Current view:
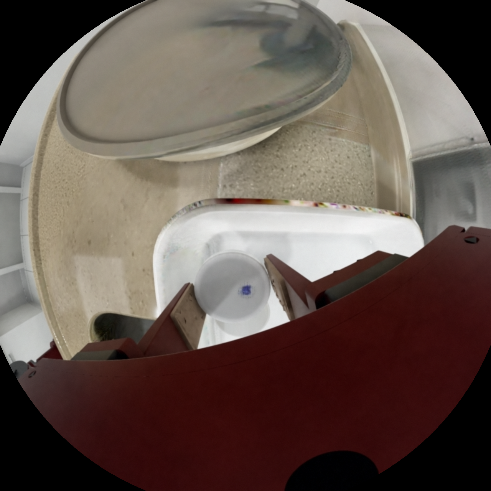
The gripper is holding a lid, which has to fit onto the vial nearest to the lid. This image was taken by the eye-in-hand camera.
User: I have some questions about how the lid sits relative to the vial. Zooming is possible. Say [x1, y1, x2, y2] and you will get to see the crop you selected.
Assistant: [150, 190, 350, 390]
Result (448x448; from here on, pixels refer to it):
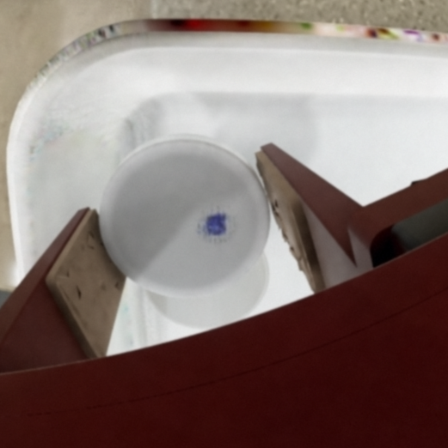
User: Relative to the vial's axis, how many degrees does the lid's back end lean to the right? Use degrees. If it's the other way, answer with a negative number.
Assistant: 0.4
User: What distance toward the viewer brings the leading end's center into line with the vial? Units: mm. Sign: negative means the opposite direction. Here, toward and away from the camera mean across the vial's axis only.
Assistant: -25.0
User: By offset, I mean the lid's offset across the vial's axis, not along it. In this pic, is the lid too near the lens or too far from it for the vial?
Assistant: Too near
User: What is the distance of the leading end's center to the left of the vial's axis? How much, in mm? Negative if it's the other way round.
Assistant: 5.8
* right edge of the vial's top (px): (270, 277)
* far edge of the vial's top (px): (205, 330)
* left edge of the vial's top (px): (140, 278)
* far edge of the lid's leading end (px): (186, 283)
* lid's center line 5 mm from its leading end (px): (184, 219)
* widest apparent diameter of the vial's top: 129 px
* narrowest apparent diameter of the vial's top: 108 px
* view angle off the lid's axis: 20.1 degrees
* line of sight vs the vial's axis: 29.7 degrees
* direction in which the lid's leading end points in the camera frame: [-0.05, -0.13, 0.99]
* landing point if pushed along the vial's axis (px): (185, 203)
